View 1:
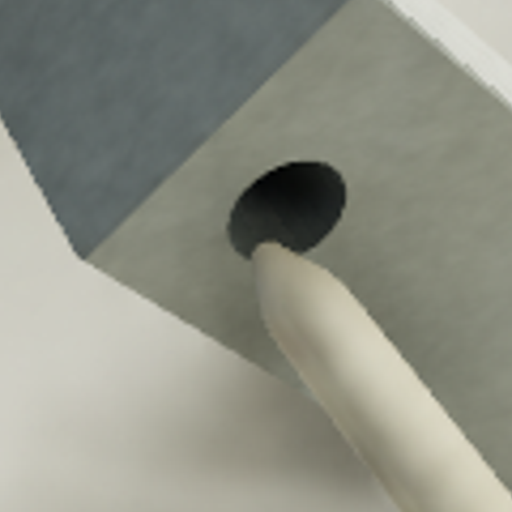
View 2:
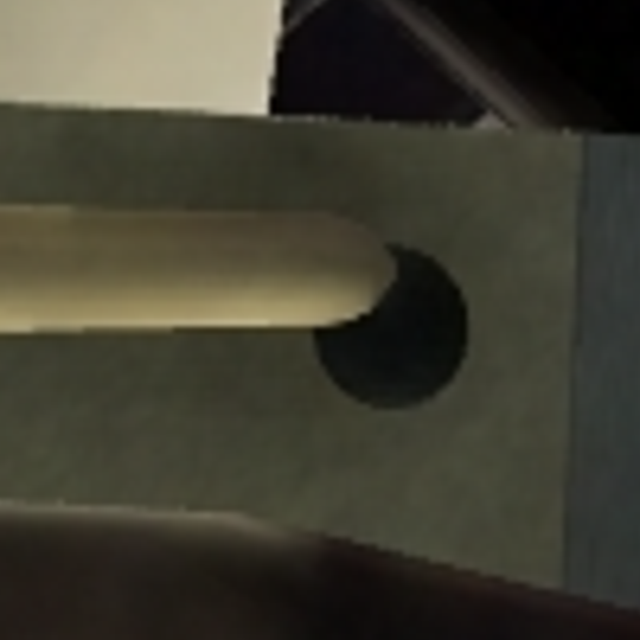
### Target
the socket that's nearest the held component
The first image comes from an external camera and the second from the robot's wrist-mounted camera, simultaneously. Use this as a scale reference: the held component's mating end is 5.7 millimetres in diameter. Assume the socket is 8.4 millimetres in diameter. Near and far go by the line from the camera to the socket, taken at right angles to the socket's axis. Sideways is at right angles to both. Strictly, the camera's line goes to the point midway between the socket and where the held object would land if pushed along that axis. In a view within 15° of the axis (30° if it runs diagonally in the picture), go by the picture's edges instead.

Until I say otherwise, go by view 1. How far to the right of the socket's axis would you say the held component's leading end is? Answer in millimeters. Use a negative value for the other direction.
-2.7
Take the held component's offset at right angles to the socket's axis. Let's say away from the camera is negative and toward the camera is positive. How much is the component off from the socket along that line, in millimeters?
-1.2 mm
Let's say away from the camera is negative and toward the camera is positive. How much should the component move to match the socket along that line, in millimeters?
+1.2 mm
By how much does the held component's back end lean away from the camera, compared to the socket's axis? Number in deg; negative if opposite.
7.4
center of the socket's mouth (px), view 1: (287, 212)
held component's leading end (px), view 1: (264, 252)
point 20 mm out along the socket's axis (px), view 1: (447, 433)
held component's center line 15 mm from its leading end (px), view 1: (394, 424)
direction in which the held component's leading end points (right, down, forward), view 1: [-0.36, -0.58, 0.73]
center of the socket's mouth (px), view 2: (390, 327)
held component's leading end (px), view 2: (379, 269)
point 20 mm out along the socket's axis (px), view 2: (249, 332)
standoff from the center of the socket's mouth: 0.7 mm
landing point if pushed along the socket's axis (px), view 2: (384, 269)
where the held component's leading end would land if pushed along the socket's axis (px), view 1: (259, 246)
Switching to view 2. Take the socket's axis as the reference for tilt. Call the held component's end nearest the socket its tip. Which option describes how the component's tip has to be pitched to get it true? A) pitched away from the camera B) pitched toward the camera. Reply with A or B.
A
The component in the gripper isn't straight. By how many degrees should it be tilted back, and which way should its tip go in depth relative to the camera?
7.7°, tip away from the camera
